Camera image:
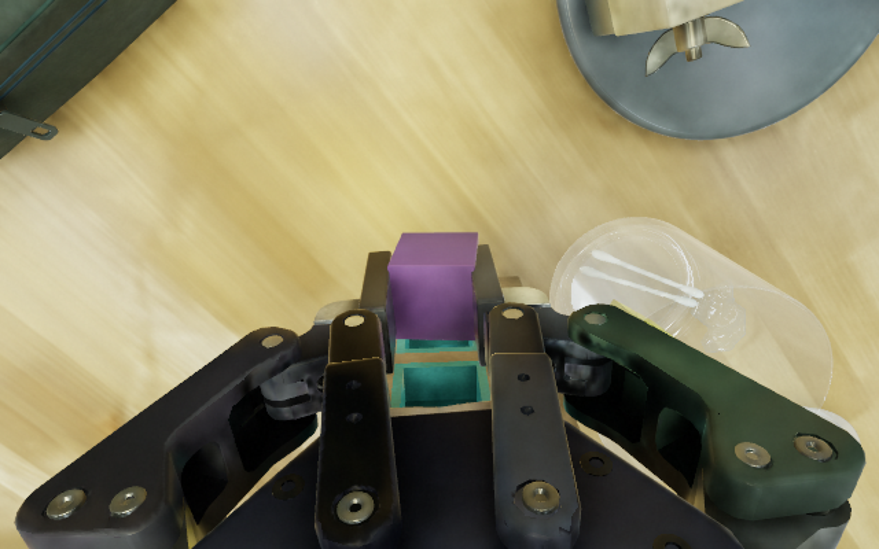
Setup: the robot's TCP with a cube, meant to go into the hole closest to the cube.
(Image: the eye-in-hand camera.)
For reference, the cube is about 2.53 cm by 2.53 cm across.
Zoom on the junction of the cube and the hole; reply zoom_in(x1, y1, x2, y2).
zoom_in(310, 250, 570, 510)
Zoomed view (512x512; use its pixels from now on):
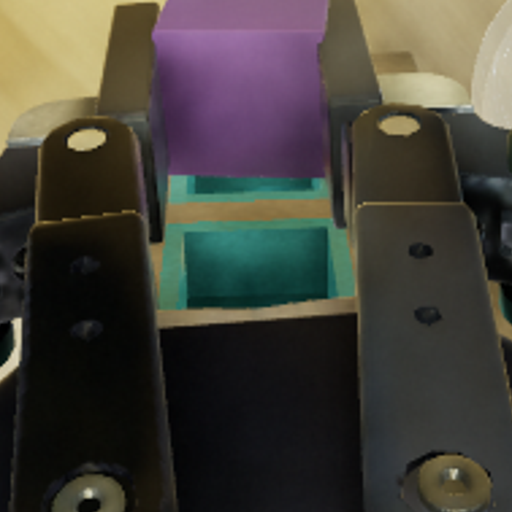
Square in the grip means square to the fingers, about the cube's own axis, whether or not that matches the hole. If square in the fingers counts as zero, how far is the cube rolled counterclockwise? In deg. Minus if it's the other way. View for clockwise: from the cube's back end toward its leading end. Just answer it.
-9
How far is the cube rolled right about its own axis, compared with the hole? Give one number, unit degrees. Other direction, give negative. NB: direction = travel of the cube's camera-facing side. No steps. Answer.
-8
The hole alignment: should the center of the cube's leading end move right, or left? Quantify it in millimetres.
0.4 mm left
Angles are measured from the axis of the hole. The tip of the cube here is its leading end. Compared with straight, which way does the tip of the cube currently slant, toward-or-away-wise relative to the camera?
Away from the camera
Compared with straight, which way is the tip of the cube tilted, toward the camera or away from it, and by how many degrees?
Away from the camera, 4°
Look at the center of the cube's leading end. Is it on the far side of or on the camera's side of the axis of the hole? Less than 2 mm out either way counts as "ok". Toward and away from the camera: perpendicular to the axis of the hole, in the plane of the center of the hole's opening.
Camera's side
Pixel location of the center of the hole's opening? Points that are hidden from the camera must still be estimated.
(256, 272)
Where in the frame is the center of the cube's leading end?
(254, 135)
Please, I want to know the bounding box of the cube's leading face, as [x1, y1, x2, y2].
[165, 97, 333, 180]
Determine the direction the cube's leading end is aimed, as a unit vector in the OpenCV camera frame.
[0.05, 0.89, 0.45]
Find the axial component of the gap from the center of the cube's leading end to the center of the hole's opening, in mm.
30.4
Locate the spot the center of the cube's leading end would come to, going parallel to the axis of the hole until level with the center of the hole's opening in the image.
(259, 286)
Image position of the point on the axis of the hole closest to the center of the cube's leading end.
(251, 123)
